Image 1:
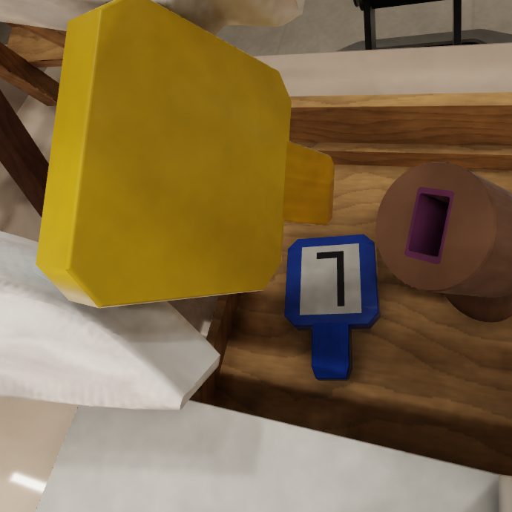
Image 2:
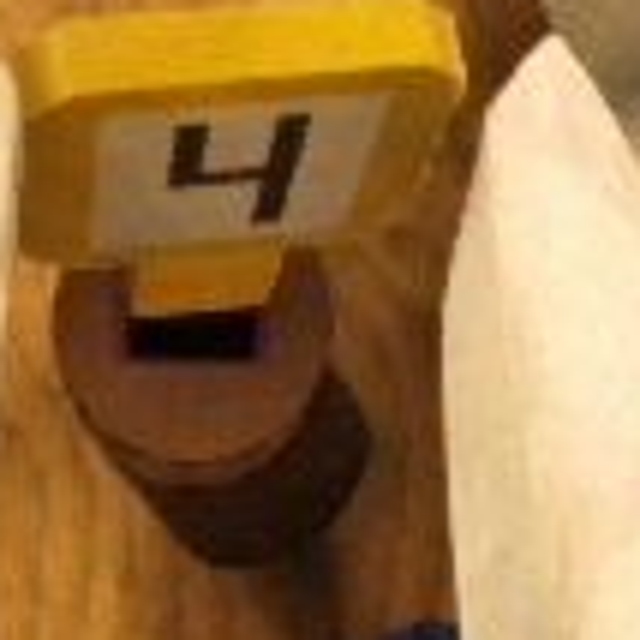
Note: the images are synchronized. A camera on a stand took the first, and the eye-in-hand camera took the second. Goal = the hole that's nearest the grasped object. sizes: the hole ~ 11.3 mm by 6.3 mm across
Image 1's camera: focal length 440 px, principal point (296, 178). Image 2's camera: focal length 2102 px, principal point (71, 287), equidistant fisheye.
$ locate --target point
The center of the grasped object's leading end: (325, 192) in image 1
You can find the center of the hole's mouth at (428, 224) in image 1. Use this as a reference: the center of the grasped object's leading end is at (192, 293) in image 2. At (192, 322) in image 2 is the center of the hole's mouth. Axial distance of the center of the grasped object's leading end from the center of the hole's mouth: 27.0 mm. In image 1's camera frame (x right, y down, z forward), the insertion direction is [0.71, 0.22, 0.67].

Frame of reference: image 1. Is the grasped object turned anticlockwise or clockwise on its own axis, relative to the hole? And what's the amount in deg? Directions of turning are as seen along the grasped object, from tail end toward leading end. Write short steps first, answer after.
Across its leading end, its midline runs from (323, 222) to (326, 162)
Matched to the hole, that would run from (319, 222) to (330, 162)
So it's rolled about 9° anticlockwise
Final answer: Anticlockwise, 9°

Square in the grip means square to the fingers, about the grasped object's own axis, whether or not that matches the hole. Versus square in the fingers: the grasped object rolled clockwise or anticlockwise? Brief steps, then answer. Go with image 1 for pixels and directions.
Across its leading end, its midline runs from (323, 222) to (326, 162)
Square in the fingers, that would run from (319, 222) to (331, 163)
So it's rolled about 10° anticlockwise
Final answer: Anticlockwise

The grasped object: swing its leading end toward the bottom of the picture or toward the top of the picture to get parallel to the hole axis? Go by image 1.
Down

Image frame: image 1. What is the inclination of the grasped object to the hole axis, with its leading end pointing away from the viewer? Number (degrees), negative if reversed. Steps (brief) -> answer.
If it were straight, the grasped object would be seen about 44° from end-on
It's seen about 32° from end-on
Its tail end leans 44 - 32 = 12° toward the viewer, so its leading end points away from the viewer
Final answer: 12

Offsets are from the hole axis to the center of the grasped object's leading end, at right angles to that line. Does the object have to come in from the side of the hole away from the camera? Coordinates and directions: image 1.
Yes
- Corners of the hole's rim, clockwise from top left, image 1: (420, 192), (450, 196), (437, 257), (407, 250)
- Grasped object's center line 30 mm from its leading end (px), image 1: (161, 156)
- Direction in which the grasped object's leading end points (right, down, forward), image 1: [0.57, 0.14, 0.81]
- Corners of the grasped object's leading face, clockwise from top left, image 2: (127, 274), (248, 261), (256, 312), (134, 324)
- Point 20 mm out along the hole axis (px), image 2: (195, 281)
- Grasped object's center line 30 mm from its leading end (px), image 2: (231, 111)
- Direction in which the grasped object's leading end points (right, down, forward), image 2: [-0.03, 0.37, 0.93]
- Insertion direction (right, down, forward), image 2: [0.04, 0.17, 0.98]
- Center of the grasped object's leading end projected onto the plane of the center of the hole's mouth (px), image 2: (187, 346)
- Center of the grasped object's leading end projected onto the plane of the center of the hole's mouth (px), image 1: (419, 220)
